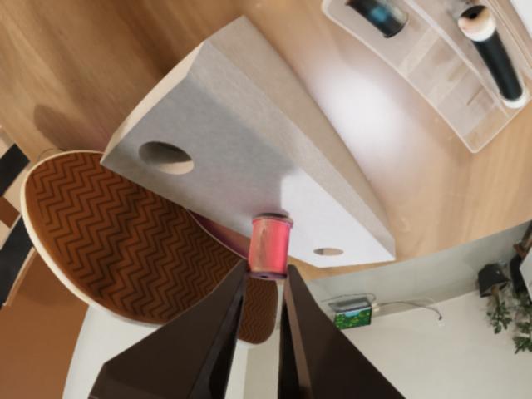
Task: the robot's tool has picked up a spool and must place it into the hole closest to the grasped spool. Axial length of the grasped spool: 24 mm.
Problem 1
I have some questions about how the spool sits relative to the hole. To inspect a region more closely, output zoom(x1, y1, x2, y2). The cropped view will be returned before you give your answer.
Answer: zoom(210, 180, 340, 310)
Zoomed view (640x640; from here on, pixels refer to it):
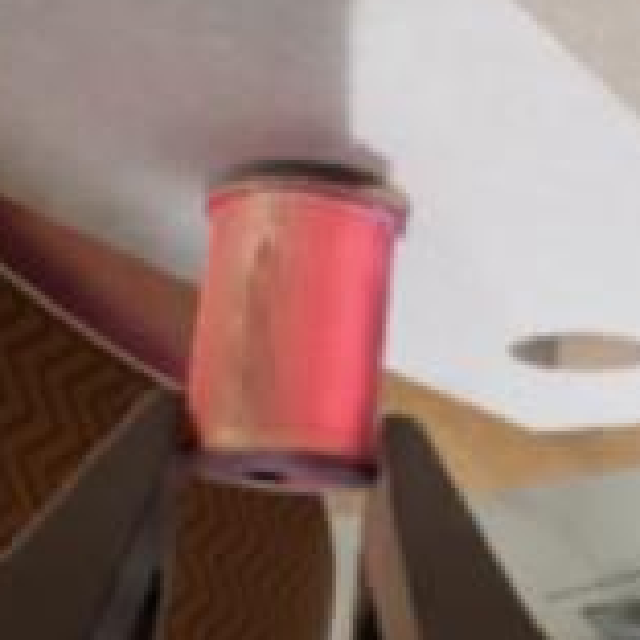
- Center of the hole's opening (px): (307, 200)
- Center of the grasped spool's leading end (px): (307, 210)
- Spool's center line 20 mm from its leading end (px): (280, 431)
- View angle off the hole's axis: 69°
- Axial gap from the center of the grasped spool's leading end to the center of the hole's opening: 3.9 mm
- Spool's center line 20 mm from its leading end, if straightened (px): (282, 431)
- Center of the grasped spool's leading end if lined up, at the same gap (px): (303, 238)
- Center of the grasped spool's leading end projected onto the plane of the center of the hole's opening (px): (311, 170)
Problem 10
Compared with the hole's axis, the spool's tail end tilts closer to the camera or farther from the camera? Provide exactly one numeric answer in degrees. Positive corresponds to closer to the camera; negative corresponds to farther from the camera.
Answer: -1
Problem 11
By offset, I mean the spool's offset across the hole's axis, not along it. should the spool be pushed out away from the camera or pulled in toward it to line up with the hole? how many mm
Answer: pushed out away from the camera, 7.5 mm
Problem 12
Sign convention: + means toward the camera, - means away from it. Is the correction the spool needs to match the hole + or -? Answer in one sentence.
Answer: The correction is -.
